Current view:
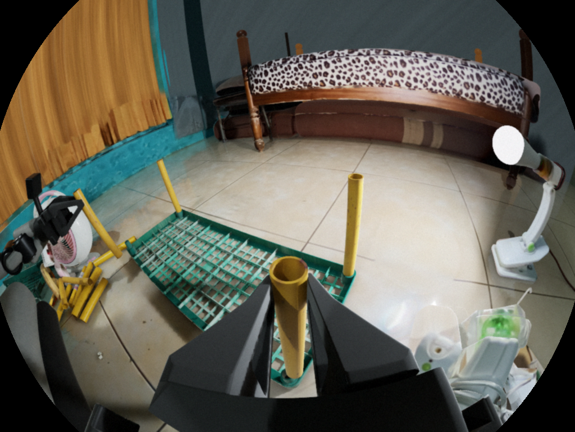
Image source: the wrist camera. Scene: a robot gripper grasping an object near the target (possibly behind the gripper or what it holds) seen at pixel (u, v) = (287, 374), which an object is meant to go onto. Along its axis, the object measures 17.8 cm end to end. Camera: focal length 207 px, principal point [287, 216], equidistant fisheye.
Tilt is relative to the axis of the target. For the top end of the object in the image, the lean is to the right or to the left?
right

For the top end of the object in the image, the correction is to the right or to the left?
left

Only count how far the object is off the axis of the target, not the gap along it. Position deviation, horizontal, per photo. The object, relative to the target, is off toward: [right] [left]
Right

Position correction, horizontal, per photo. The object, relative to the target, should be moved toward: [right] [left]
Left

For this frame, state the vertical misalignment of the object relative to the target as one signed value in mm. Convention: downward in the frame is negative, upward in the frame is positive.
+2.3 mm

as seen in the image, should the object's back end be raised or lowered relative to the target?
it should be lowered.

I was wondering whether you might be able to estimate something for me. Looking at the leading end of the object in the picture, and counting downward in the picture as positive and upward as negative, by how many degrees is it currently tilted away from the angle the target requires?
+3°
